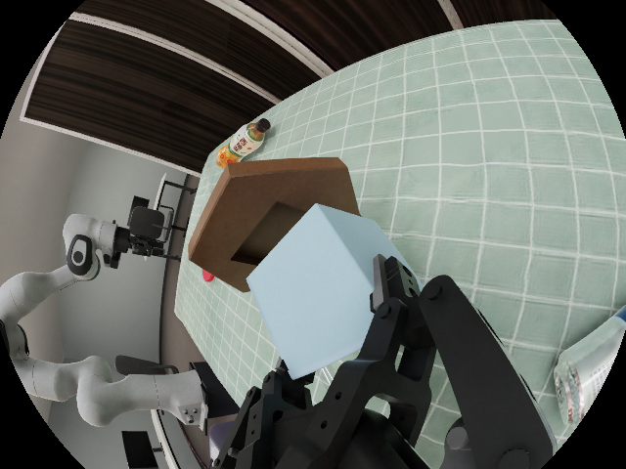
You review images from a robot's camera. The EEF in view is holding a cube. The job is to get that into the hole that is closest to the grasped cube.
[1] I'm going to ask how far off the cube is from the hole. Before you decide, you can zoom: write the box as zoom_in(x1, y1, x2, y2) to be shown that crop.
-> zoom_in(160, 70, 490, 400)
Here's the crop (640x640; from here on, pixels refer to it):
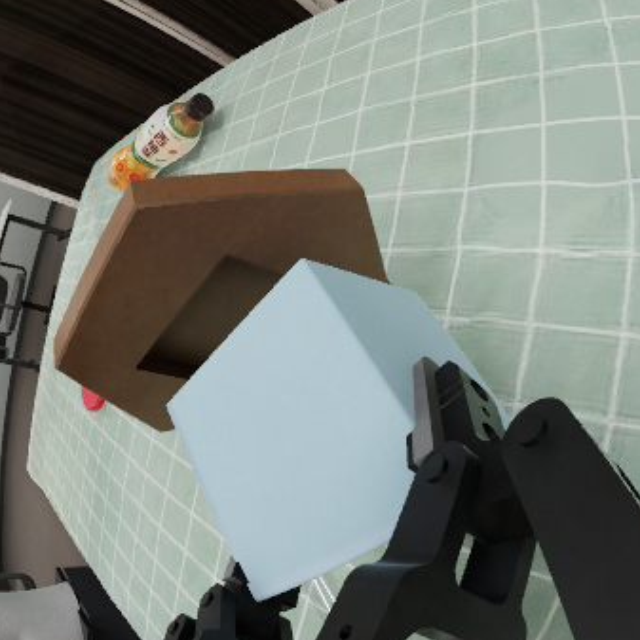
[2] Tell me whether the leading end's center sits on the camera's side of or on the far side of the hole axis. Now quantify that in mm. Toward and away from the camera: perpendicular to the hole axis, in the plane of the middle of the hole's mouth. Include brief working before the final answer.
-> Leading end at [296, 348], hole at [240, 335]
Gap along the axis ≈ 36.2 mm
Pushed straight in, it lands at [262, 279]
Its miss has a component of 42.6 px towards the camera
Scale that way ≈ 1.57 px/mm
Offset = 42.6 / 1.57 = 27.1 mm
Answer: Camera's side, 27.1 mm
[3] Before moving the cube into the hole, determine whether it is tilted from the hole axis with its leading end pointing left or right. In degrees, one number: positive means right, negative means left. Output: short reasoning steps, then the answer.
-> Leading end at [296, 348]
50 mm back along its center line: [372, 477]
If it were straight, that would be at [362, 478]
The difference has a component of 11.5 px right
At about 3.4 px/mm, that's 11.5 / 3.4 = 3.4 mm
Its back end leans asin(3.4 / 50) = 4° that way, so its leading end points left
Answer: -4
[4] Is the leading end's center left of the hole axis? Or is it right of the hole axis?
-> Right
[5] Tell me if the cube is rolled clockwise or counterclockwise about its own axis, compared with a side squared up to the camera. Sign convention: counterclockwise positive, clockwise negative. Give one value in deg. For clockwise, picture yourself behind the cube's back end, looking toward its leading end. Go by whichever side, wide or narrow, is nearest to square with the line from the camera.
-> 33
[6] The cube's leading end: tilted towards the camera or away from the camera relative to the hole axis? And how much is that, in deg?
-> Towards, 8°
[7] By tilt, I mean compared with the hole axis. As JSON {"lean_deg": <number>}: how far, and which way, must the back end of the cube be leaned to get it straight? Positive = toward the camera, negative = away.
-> {"lean_deg": 8}
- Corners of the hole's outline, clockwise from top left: [216, 249], [346, 297], [258, 391], [132, 374]
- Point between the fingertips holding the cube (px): [353, 456]
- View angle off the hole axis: 52°
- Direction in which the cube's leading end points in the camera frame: [-0.45, -0.75, 0.48]
